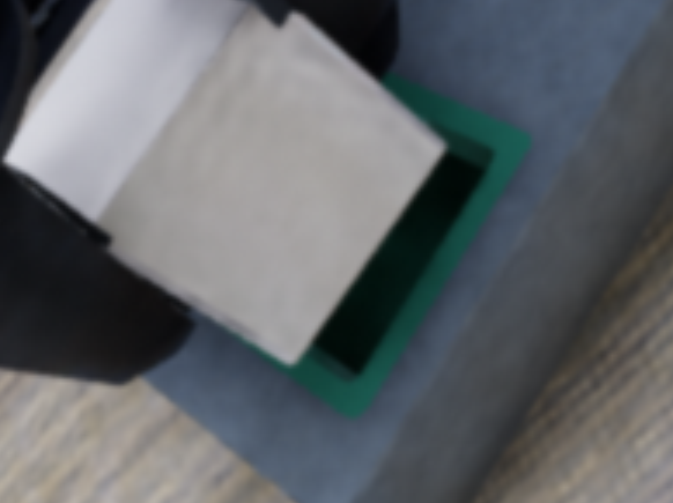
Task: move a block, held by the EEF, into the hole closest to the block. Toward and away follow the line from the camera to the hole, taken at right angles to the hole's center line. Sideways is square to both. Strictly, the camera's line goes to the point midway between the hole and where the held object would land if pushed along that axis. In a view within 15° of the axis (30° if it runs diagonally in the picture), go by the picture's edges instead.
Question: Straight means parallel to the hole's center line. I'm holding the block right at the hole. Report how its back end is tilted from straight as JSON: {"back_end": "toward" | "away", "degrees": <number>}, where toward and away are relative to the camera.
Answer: {"back_end": "away", "degrees": 18}
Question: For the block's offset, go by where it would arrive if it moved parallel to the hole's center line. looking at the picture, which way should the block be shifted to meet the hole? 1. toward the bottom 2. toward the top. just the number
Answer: 2
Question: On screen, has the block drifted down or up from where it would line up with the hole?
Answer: Down
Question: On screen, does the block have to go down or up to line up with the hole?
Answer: Up
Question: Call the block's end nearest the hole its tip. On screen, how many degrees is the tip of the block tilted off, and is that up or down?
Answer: 5°, down
